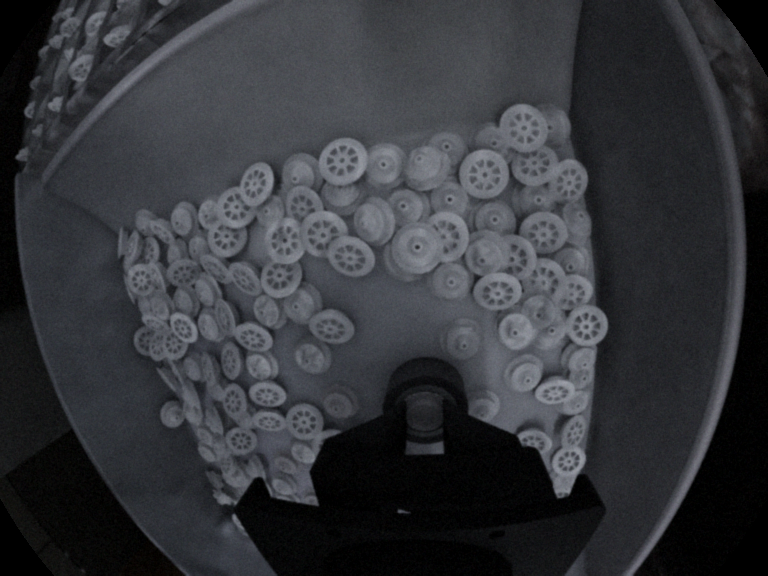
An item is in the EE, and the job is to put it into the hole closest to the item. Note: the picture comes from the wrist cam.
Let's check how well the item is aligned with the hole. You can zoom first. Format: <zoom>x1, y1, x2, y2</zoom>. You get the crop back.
<zoom>380, 340, 480, 440</zoom>
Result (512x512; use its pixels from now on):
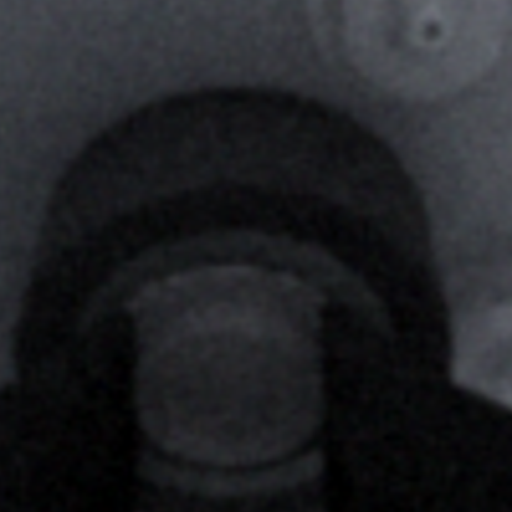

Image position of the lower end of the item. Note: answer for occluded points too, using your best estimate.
(230, 357)

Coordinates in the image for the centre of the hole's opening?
(233, 371)

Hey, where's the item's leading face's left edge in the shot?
(101, 355)

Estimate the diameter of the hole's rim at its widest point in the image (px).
266 px

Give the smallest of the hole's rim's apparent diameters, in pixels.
212 px

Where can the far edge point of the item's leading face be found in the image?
(227, 446)

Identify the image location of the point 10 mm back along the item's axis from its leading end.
(228, 419)

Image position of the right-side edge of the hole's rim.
(366, 370)

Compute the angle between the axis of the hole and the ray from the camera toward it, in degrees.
34.9 degrees

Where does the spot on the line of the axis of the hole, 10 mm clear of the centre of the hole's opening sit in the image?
(231, 421)

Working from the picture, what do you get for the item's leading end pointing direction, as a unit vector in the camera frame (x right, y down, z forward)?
[0.12, -0.32, 0.94]

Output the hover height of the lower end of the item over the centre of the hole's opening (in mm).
7.0 mm

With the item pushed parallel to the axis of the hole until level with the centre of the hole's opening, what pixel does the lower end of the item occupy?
(230, 323)

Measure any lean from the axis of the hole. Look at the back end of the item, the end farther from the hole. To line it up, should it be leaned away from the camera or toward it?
Toward it

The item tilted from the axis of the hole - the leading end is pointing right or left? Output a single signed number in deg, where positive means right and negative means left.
-0.2

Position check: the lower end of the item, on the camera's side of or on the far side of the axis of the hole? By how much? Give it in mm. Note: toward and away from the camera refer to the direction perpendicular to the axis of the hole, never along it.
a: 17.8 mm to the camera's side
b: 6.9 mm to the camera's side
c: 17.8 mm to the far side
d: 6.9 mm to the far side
b

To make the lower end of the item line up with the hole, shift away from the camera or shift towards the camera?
away

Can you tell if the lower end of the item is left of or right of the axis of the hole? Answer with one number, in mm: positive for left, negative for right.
+0.4

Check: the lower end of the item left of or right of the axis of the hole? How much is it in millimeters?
left, 0.4 mm
